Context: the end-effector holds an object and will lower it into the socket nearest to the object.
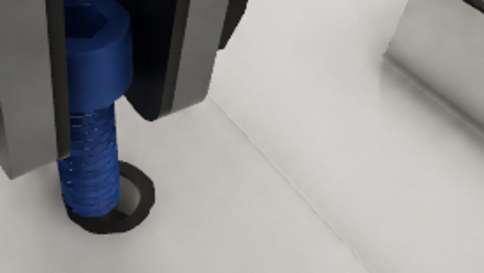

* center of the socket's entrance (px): (108, 195)
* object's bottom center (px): (91, 194)
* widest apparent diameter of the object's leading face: 58 px
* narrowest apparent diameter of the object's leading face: 44 px
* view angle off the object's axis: 41°
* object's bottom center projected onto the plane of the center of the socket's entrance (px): (91, 196)
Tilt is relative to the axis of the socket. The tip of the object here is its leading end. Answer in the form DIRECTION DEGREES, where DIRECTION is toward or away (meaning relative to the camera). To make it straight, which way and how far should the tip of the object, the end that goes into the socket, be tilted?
away 6
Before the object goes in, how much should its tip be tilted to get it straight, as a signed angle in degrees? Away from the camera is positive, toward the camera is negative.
+6°
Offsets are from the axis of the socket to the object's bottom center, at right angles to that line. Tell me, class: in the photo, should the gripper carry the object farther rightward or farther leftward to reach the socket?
It should carry it farther rightward.
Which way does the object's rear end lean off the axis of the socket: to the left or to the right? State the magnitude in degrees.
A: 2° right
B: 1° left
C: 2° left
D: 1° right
C
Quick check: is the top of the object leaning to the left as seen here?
Yes.
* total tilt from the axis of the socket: 6°
